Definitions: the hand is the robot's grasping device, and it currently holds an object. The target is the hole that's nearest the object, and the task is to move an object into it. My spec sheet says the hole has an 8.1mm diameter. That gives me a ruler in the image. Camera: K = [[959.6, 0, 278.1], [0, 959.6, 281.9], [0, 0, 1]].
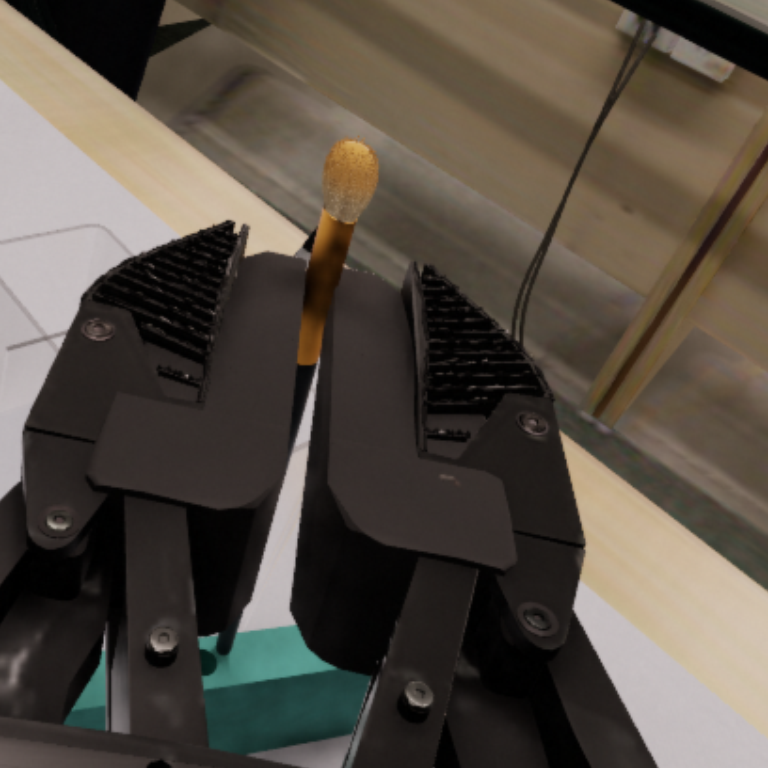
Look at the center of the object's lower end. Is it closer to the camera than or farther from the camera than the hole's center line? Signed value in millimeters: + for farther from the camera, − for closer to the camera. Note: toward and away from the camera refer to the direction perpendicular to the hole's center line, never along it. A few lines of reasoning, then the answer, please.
Leading end at x=222, y=651, hole at x=203, y=662
Gap along the axis ≈ 0.1 mm
Pushed straight in, it lands at x=222, y=652
Its miss has a component of 17.6 px farther from the camera
Scale that way ≈ 3.16 px/mm
Offset = 17.6 / 3.16 = 5.6 mm
Answer: 5.6

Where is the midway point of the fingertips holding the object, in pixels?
x=317, y=282

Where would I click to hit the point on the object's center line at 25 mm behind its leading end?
x=237, y=596

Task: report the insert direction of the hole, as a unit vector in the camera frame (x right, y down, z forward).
[-0.28, 0.78, 0.56]

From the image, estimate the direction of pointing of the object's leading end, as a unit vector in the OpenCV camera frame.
[-0.19, 0.80, 0.56]

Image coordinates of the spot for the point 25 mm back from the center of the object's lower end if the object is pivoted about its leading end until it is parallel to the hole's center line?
x=245, y=598

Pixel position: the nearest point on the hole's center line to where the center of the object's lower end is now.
x=203, y=662

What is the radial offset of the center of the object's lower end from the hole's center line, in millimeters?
6.7

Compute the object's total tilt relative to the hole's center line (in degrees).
5
